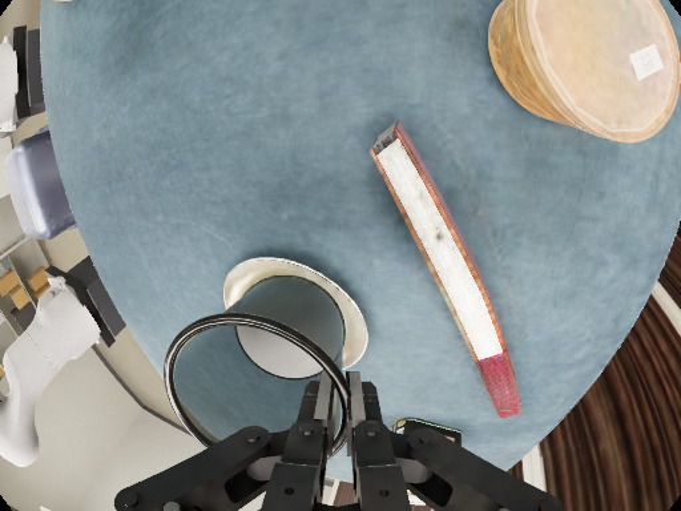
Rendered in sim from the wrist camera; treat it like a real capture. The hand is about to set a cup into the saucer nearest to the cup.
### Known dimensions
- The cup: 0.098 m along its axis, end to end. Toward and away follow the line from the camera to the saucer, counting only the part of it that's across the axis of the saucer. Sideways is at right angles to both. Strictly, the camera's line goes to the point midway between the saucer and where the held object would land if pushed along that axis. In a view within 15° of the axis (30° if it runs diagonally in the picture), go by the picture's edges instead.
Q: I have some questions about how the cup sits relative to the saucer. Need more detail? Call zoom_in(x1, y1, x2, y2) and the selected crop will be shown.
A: zoom_in(100, 110, 500, 510)
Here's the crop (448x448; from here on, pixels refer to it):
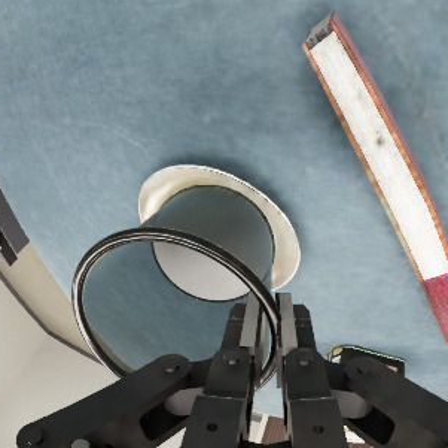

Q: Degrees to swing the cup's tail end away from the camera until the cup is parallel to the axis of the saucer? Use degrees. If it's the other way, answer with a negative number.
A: 27.0

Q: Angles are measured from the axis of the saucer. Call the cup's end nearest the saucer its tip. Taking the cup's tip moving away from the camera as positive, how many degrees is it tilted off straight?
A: 27.0°

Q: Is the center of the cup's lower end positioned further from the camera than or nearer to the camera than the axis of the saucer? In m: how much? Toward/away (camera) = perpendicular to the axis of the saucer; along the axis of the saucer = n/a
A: Nearer, 0.0311 m

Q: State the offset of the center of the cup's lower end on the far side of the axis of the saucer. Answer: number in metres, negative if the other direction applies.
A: -0.0311

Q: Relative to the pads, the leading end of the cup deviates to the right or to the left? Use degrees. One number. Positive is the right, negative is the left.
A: 1.1

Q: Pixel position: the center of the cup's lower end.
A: (211, 246)

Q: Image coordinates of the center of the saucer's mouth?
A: (212, 240)

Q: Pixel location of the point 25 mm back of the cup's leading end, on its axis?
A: (202, 261)

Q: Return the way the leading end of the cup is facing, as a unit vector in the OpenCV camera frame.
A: [0.04, -0.13, 0.99]

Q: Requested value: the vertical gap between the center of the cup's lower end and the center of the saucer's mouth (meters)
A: 0.0286 m

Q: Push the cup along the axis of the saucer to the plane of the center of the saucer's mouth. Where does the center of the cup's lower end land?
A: (226, 218)

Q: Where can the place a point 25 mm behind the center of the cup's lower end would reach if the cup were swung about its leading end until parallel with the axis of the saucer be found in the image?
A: (196, 273)
